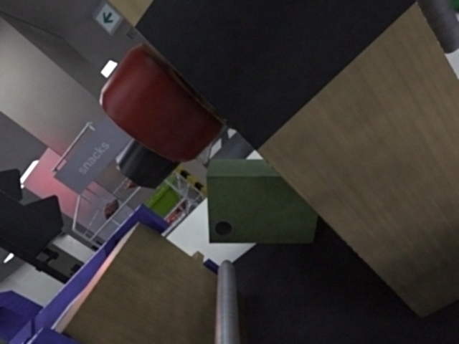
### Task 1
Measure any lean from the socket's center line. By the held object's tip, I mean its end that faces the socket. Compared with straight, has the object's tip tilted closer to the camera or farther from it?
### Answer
Farther from the camera.
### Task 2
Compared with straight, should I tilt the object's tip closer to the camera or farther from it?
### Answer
Closer to the camera.
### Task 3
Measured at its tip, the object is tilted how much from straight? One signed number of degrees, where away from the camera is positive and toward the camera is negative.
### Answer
+9°
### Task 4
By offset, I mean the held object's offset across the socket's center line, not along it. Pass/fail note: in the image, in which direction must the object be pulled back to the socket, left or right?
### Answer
Left
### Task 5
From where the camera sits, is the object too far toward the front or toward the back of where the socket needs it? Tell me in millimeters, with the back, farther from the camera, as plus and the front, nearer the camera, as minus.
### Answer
+5.9 mm
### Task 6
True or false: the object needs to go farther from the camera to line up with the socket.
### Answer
False
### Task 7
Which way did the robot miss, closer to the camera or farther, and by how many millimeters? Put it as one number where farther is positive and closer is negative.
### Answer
+5.9 mm
